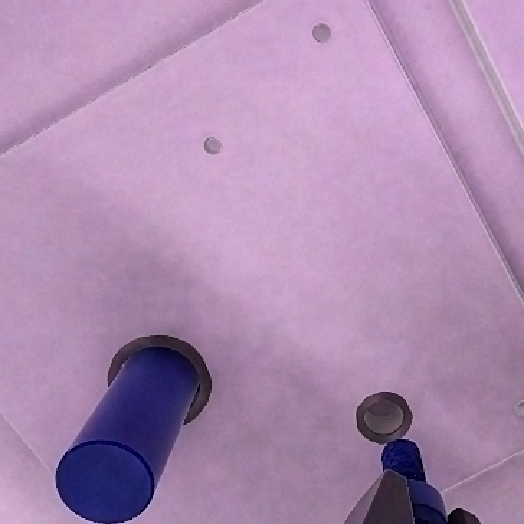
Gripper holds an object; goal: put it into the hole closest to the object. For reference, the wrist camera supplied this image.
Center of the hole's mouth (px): (383, 418)
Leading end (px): (400, 454)
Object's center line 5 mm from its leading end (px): (402, 466)
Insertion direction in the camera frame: [-0.07, -0.33, 0.94]
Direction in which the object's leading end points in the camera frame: [-0.07, -0.33, 0.94]
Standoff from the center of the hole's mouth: 12 mm
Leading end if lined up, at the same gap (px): (386, 443)
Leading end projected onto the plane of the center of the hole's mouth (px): (397, 428)
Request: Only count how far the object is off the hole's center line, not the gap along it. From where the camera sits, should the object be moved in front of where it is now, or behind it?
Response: in front
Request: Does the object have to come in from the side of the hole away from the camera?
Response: Yes
